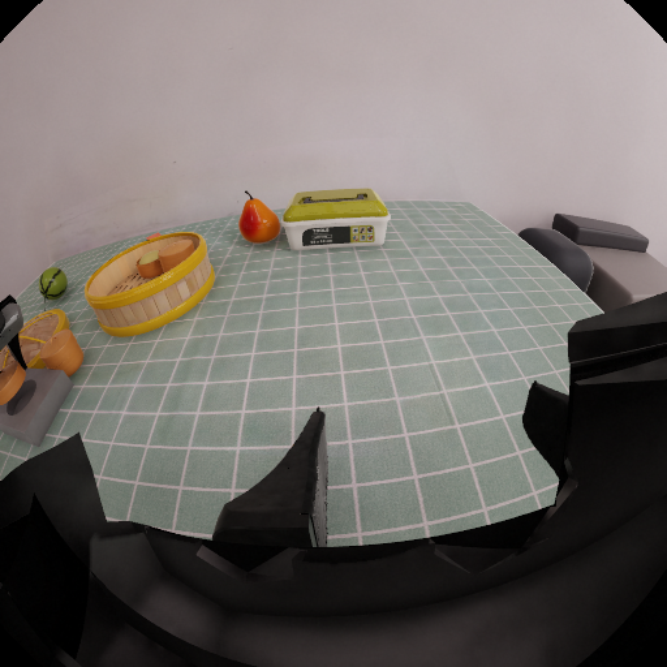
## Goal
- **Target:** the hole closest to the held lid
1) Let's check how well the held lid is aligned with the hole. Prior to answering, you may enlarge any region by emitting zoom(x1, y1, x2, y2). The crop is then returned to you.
zoom(0, 330, 140, 470)
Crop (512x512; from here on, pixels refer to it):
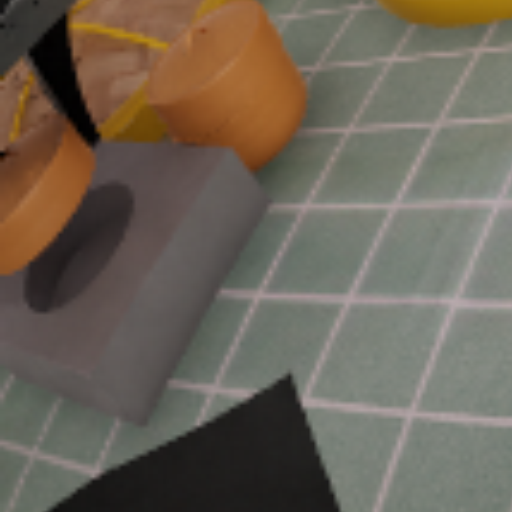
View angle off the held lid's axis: 71.2 degrees
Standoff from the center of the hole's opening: 19.1 mm
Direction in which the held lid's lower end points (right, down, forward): [0.11, 0.76, 0.64]
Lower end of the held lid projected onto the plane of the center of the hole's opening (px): [71, 246]
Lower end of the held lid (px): [41, 209]
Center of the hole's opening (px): [77, 244]
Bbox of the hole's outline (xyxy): [24, 182, 133, 311]
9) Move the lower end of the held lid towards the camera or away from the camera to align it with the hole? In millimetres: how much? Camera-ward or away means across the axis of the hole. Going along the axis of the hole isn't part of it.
Unclear from this view: somewhere between 20.0 mm towards and 1.0 mm towards. A closer look or another angle would help.
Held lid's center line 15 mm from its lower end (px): [16, 180]
